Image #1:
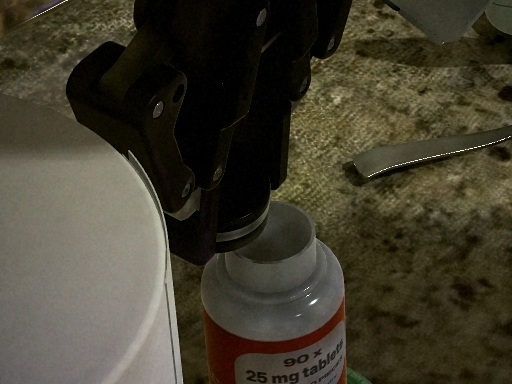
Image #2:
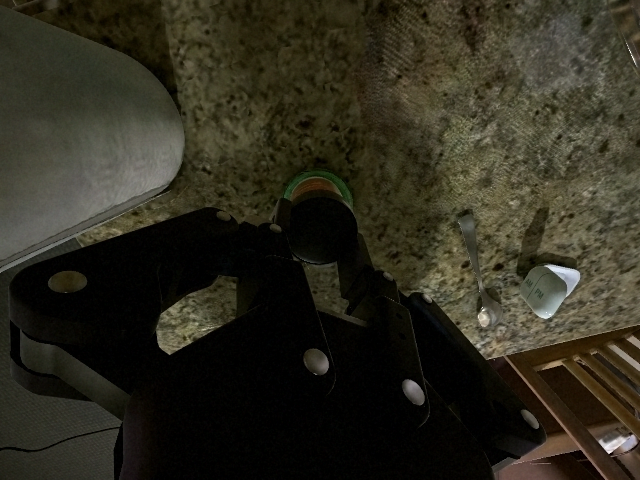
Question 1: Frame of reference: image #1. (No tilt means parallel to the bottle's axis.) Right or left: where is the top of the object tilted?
right
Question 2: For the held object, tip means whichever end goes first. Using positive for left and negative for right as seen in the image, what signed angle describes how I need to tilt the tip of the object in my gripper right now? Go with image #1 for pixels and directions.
-6°
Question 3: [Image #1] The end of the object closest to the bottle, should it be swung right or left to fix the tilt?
It should be swung right.
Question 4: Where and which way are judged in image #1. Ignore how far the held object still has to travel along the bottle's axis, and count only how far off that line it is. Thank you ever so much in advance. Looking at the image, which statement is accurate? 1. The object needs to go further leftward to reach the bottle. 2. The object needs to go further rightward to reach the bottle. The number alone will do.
2
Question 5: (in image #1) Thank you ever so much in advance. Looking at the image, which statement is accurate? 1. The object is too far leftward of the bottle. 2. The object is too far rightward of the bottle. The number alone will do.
1
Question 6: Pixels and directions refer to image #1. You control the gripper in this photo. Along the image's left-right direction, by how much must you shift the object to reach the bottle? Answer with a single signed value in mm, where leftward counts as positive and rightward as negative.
-19.8 mm
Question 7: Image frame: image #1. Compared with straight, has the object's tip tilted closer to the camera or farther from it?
Farther from the camera.
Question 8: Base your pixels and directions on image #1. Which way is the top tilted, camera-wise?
Toward the camera.
